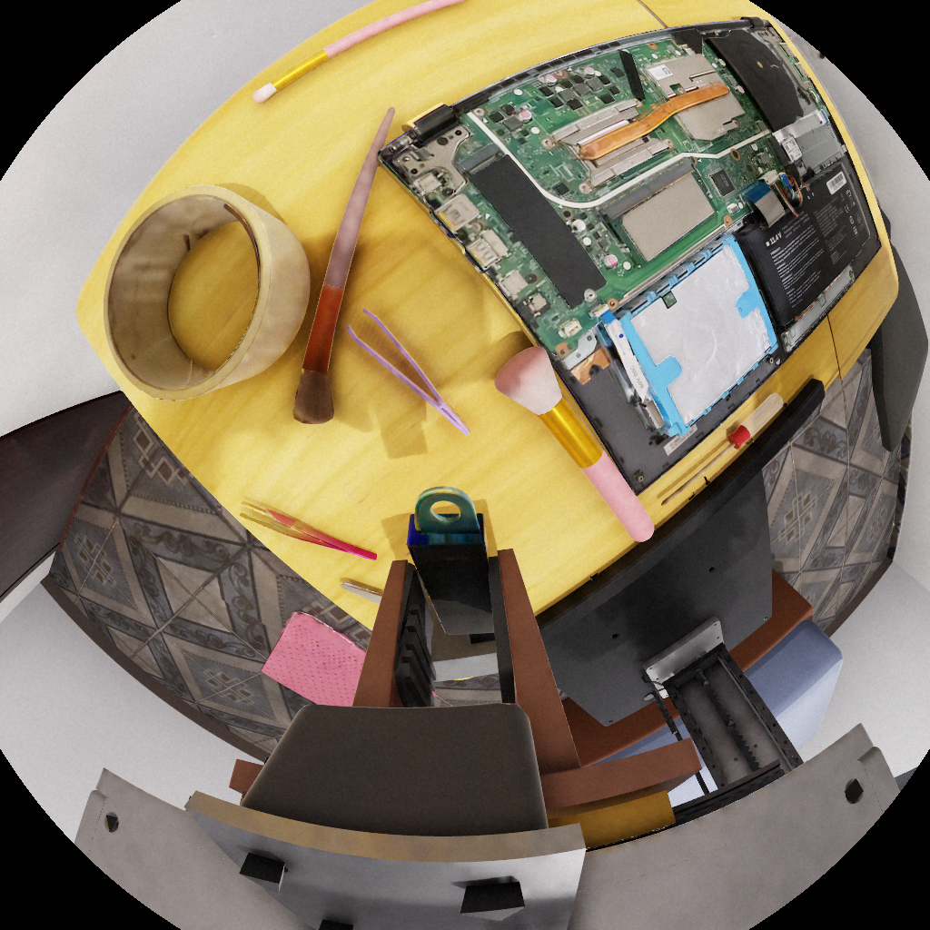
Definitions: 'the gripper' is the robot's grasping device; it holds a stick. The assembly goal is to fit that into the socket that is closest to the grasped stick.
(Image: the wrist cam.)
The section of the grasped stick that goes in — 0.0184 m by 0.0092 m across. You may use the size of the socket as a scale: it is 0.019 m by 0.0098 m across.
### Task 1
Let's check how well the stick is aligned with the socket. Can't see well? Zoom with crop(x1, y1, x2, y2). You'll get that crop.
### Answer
crop(380, 480, 630, 730)
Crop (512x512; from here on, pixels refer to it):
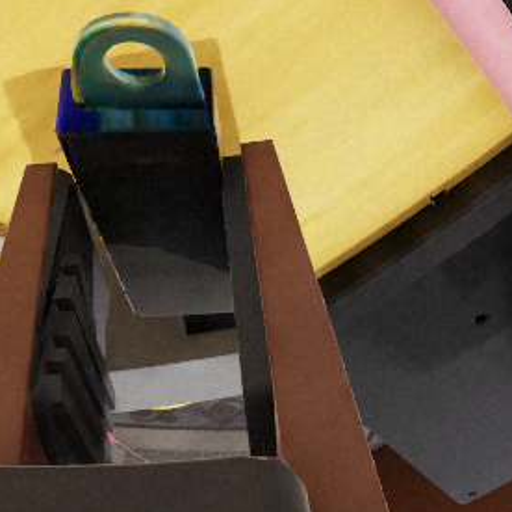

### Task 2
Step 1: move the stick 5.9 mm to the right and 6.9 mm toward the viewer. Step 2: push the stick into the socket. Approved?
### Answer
Not yet. That move goes the wrong way. Swing the stick's tail end 3 degrees toward the viewer, pivoting on its leading end. Turn it 7 degrees anticlockwise, as seen from its tail end. Move the stick 5.9 mm to the right and 6.9 mm away from the viewer. Then guide it straight in.

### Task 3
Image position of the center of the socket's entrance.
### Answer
[223, 307]

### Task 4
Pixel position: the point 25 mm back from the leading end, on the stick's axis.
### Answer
[170, 221]

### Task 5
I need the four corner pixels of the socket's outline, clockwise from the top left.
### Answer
[175, 294], [263, 278], [271, 320], [181, 336]

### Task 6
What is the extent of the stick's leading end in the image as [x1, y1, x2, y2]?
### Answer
[134, 265, 241, 318]

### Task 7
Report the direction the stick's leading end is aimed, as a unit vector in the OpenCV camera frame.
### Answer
[0.11, 0.75, 0.65]

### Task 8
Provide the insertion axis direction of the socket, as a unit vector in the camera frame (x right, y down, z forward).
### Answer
[0.11, 0.71, 0.70]

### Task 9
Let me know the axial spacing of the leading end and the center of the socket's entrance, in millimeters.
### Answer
30.1

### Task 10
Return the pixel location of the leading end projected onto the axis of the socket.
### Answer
[212, 250]

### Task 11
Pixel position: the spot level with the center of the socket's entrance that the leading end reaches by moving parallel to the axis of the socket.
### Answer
[202, 343]
